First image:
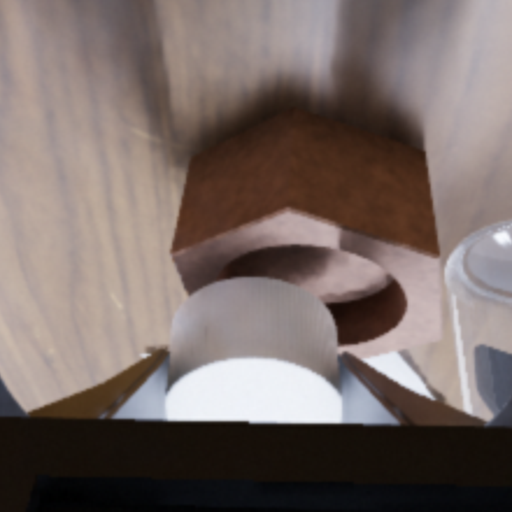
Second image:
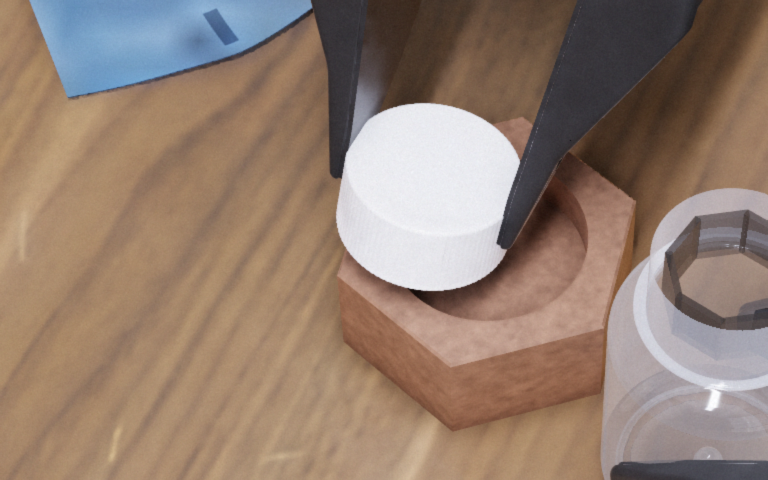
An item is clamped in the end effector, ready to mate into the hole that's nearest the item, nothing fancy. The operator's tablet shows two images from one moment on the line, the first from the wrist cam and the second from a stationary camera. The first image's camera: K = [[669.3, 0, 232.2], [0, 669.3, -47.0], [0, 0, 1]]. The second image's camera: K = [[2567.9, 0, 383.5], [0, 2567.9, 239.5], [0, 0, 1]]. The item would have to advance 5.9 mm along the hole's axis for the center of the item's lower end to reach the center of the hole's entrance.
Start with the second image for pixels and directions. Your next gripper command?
Tilt the item's rear end 9° left and 6° towards the camera, pivoting on its leading end. Move the item 13.5 mm right. Then push it straight in.
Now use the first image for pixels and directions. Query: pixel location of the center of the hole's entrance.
(309, 299)
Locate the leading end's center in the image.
(253, 333)
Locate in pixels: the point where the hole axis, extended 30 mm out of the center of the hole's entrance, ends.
(304, 457)
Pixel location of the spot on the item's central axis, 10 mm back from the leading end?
(253, 378)
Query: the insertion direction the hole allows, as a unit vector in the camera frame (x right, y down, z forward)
[0.12, -0.57, 0.81]
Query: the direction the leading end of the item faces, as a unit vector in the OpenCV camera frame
[0.03, -0.43, 0.90]
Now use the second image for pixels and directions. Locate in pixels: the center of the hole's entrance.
(487, 236)
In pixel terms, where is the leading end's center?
(423, 223)
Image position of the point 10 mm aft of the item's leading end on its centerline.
(429, 192)
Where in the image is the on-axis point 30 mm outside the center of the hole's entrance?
(486, 152)
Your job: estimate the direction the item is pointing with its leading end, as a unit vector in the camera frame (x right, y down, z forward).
[-0.12, 0.65, 0.75]
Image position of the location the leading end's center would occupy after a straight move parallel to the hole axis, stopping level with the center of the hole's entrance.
(424, 239)
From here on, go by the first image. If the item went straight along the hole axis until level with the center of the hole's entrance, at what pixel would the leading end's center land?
(255, 307)
